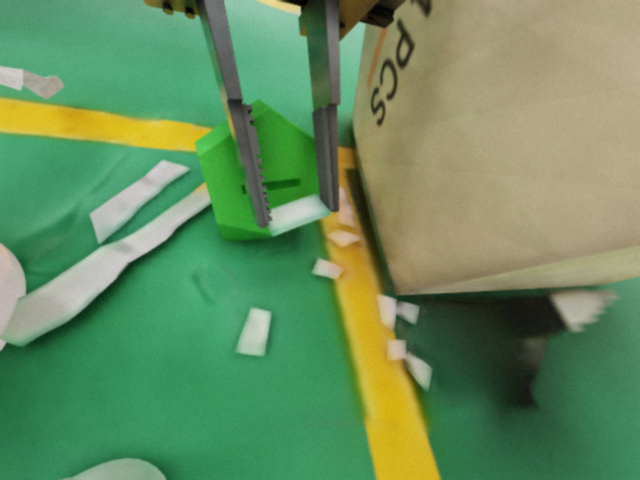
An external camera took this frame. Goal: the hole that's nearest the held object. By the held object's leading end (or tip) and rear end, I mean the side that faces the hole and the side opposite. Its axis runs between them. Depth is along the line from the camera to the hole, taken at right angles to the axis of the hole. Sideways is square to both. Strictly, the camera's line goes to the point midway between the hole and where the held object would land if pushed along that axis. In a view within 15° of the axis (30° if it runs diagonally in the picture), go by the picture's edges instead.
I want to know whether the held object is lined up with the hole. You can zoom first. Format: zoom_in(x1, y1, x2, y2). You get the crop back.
zoom_in(200, 140, 340, 280)
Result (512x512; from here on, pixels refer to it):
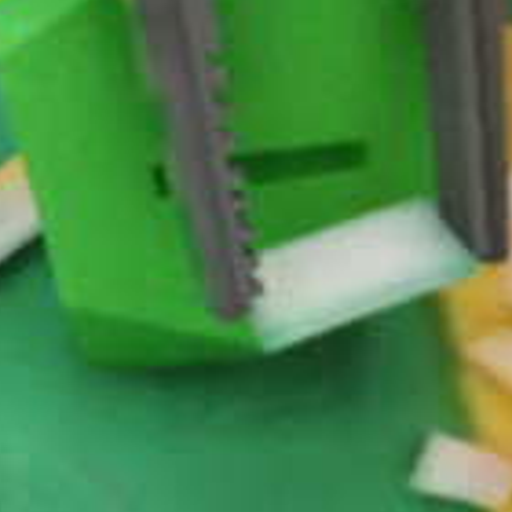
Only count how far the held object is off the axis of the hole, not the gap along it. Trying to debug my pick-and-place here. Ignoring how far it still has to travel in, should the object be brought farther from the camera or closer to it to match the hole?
Closer
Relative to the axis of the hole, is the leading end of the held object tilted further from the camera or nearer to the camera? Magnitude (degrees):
Nearer, 1.4°
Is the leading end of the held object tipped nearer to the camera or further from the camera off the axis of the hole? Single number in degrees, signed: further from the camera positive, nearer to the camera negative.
-1.4
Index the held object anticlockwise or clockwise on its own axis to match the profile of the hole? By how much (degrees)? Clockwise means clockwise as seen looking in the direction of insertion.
Clockwise, 9.4°
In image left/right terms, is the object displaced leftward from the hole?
No
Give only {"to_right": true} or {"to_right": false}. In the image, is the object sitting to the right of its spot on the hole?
{"to_right": true}
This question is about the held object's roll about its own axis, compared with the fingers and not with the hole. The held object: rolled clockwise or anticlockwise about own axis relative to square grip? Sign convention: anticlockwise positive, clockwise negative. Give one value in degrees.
9.0
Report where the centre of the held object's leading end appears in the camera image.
(329, 233)
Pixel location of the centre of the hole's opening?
(267, 167)
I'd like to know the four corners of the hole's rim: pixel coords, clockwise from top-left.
(151, 165), (368, 138), (366, 169), (156, 198)
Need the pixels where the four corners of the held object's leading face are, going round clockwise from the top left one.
(221, 260), (425, 194), (426, 208), (226, 274)
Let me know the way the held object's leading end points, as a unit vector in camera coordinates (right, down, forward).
[-0.47, -0.65, 0.60]
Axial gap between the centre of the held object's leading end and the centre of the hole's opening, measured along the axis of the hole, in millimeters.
21.9 mm
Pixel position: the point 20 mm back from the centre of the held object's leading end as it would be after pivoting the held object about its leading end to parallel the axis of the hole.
(377, 299)
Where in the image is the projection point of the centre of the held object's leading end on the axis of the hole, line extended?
(309, 226)
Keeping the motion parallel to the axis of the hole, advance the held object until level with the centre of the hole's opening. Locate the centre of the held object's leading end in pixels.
(286, 174)
